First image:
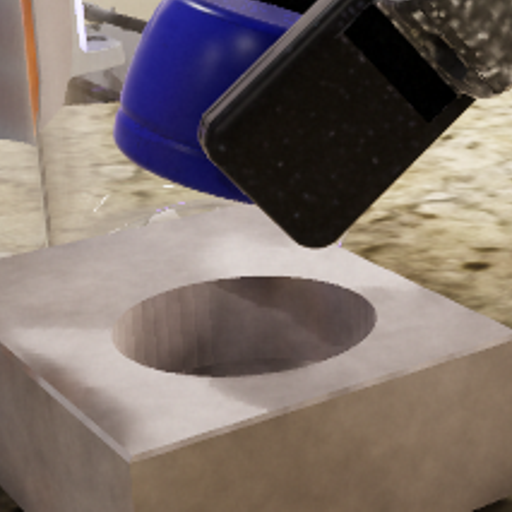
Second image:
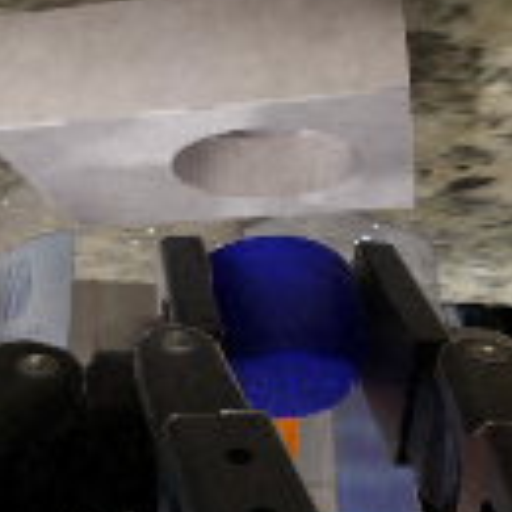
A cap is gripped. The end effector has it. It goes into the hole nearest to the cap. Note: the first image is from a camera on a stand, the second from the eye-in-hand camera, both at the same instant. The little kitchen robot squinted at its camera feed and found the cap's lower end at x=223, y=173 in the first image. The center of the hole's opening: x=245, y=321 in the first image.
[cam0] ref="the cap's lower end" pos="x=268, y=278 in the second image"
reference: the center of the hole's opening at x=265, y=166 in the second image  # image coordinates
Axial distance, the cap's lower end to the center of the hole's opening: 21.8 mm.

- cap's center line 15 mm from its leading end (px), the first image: x=252, y=66
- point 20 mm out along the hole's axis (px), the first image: x=237, y=184
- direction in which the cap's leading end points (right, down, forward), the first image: [-0.28, 0.94, 0.18]
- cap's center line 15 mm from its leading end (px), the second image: x=276, y=350
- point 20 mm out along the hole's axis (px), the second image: x=268, y=266
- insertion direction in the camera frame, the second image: [0.04, -0.92, 0.38]
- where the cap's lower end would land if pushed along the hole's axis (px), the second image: x=266, y=169
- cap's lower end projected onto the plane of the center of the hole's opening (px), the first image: x=232, y=324
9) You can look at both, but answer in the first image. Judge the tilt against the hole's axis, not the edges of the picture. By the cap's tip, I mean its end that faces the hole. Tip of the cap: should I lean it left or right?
Right.
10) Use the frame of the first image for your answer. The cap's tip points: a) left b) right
a
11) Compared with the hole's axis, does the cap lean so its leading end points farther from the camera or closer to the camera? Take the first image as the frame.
closer
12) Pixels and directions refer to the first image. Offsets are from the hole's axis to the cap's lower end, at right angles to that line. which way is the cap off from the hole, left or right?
left
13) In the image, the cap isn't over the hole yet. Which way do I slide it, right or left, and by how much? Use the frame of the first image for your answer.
Right, 2 mm
